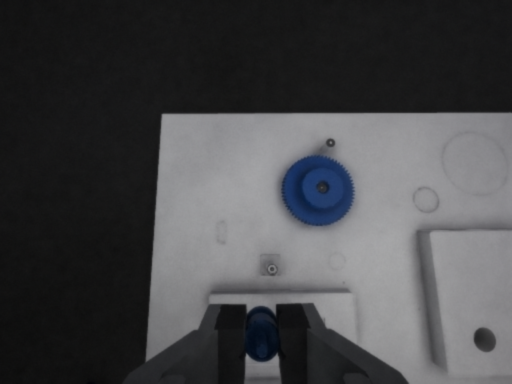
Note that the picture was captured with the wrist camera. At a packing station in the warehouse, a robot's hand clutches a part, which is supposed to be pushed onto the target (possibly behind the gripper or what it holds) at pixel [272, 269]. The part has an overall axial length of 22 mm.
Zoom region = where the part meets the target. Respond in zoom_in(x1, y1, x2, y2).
zoom_in(180, 210, 320, 350)
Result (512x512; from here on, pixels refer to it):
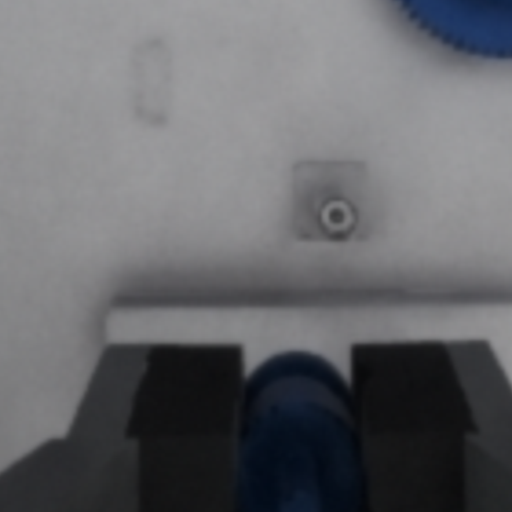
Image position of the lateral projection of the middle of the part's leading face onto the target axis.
(390, 352)
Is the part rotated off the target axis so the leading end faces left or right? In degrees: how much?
Right, 1 deg
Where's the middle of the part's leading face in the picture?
(295, 417)
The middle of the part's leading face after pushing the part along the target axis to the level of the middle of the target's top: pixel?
(284, 253)
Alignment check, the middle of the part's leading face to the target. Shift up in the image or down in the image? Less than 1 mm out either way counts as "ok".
Up
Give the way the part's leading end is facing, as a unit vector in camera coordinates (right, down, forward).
[0.01, 0.24, 0.97]
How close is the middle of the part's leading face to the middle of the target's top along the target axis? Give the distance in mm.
Hard to tell from nearly end-on: probably 60 to 78 mm. A side view would help.
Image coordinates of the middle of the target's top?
(337, 218)
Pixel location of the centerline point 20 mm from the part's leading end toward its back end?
(298, 503)
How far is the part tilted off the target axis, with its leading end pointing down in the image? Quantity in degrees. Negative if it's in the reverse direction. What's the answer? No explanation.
+5
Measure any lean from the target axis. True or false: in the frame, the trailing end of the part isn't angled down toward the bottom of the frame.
True
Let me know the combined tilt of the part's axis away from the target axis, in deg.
6 deg
